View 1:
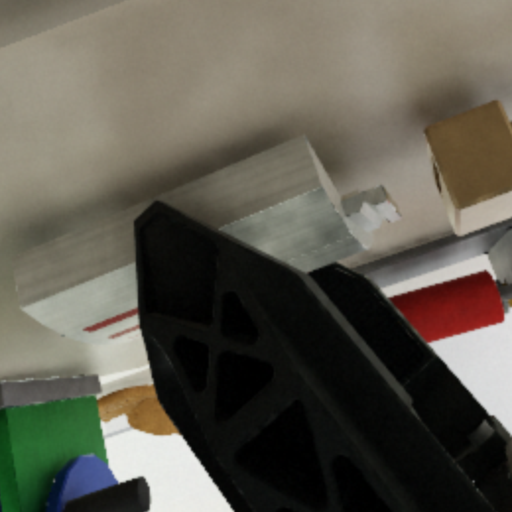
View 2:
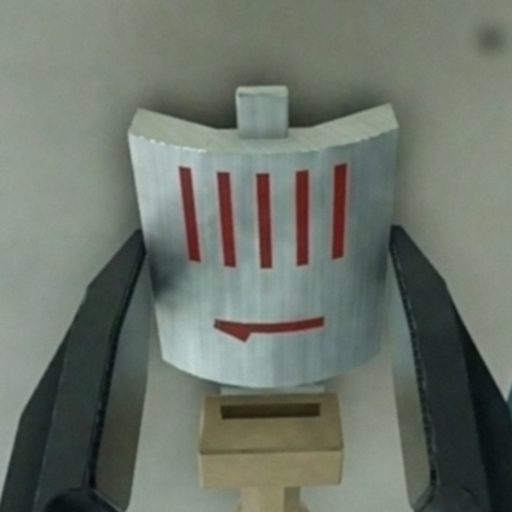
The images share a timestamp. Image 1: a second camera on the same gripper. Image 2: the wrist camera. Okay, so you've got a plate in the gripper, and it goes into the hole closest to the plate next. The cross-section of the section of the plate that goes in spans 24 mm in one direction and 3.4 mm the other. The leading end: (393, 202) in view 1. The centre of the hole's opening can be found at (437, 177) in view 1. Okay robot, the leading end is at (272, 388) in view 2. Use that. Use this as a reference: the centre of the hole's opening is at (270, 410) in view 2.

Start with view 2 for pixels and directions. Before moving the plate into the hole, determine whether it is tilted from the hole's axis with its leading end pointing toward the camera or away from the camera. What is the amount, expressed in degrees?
Away, 1°
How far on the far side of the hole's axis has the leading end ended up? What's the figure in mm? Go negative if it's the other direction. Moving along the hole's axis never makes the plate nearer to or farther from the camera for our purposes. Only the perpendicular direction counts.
-1.9
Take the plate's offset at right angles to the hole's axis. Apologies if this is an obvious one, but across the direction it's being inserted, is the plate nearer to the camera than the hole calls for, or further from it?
nearer
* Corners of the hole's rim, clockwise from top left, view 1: (431, 153), (438, 171), (442, 198), (436, 182)
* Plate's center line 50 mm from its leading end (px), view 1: (179, 286)
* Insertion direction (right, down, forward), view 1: [0.93, -0.34, -0.11]
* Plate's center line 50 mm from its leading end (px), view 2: (266, 216)
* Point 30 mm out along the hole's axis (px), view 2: (271, 319)
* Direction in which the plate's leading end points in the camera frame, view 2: [0.01, 0.87, 0.50]
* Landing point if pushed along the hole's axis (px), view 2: (272, 417)
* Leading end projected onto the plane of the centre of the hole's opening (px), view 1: (440, 185)
